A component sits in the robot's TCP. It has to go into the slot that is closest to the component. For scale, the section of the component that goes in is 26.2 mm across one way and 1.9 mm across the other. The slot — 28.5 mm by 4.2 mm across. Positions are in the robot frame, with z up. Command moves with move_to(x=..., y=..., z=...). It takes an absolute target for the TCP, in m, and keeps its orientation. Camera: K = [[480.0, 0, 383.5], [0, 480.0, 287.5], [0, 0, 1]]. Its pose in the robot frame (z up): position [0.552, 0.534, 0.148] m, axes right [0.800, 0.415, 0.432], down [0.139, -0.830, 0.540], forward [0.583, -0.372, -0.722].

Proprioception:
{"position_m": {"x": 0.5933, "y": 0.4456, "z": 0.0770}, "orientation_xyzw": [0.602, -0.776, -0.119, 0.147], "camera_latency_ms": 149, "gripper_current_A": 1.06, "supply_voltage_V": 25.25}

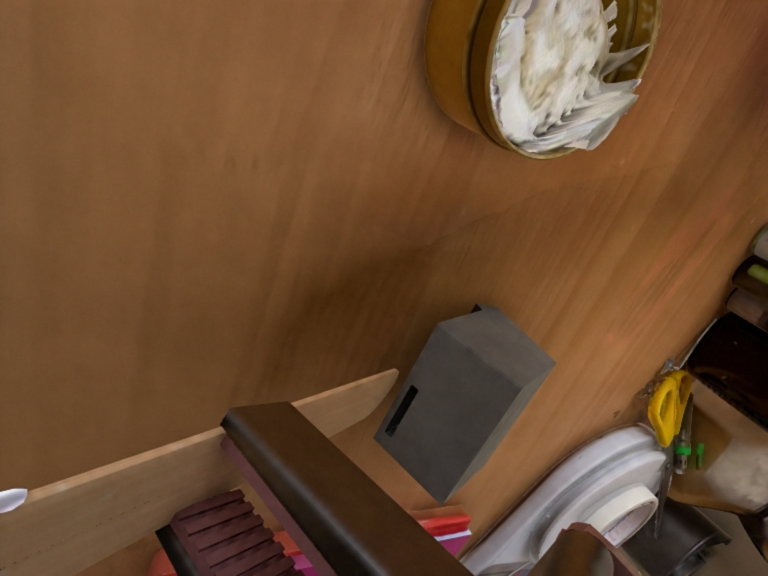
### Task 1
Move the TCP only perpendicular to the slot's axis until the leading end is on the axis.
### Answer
move_to(x=0.5970, y=0.4406, z=0.0859)
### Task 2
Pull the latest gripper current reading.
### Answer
1.06 A
